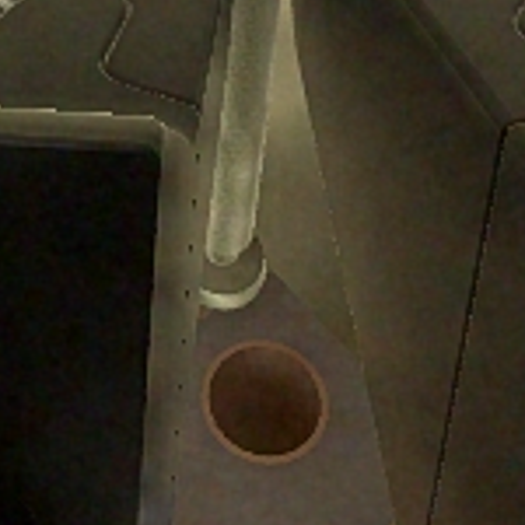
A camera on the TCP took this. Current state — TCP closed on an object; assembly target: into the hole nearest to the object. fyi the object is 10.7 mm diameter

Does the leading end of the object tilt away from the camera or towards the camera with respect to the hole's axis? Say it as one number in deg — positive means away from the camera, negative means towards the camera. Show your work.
If it were straight, the object would be seen about 41° from end-on
It's seen about 34° from end-on
Its rear end leans 41 - 34 = 7° towards the camera, so its leading end points away from the camera
So: 7
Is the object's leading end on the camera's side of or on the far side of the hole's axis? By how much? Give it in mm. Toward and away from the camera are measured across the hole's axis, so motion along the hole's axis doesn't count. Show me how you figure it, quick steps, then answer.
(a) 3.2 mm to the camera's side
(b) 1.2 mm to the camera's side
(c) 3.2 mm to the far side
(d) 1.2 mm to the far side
Leading end at (219, 274), hole at (264, 398)
Gap along the axis ≈ 21.7 mm
Pushed straight in, it lands at (220, 404)
Its miss has a component of 9.2 px towards the camera
Scale that way ≈ 7.7 px/mm
Offset = 9.2 / 7.7 = 1.2 mm
So: b
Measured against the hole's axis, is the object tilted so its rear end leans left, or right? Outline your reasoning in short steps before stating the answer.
Leading end at (219, 274)
30 mm back along its center line: (238, 98)
If it were straight, that would be at (216, 70)
The difference has a component of 22.2 px right
At about 9.13 px/mm, that's 22.2 / 9.13 = 2.4 mm
Its rear end leans asin(2.4 / 30) = 5° that way, so its leading end points left
So: right
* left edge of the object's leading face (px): (176, 270)
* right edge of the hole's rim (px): (321, 402)
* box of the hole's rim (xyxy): [207, 346, 320, 456]
